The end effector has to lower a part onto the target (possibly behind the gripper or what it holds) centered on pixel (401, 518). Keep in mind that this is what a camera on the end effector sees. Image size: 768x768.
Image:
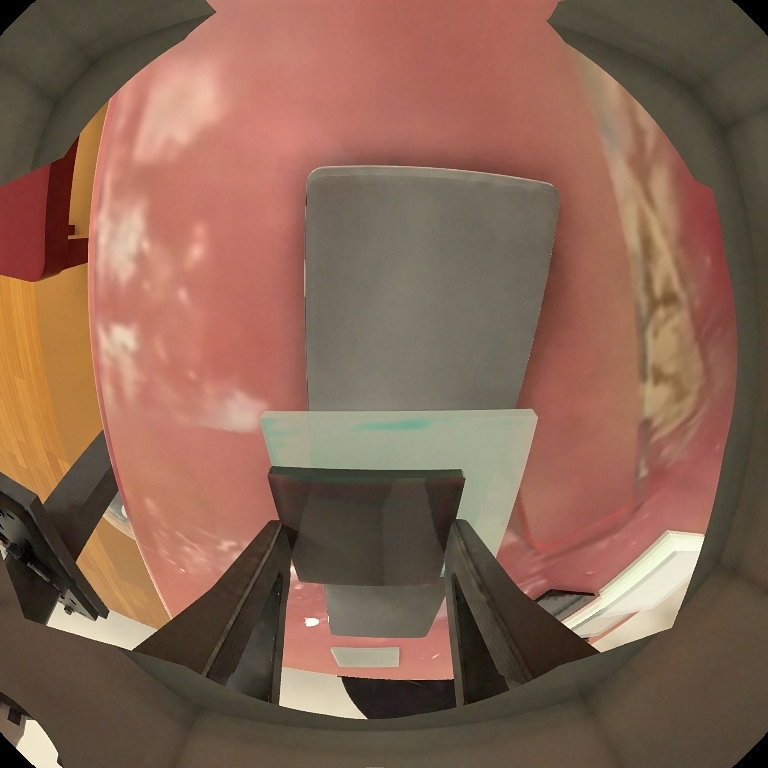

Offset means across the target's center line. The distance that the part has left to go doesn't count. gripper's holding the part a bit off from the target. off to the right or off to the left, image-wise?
to the left

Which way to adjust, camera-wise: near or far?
Near.

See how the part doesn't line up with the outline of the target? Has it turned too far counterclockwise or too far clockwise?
clockwise
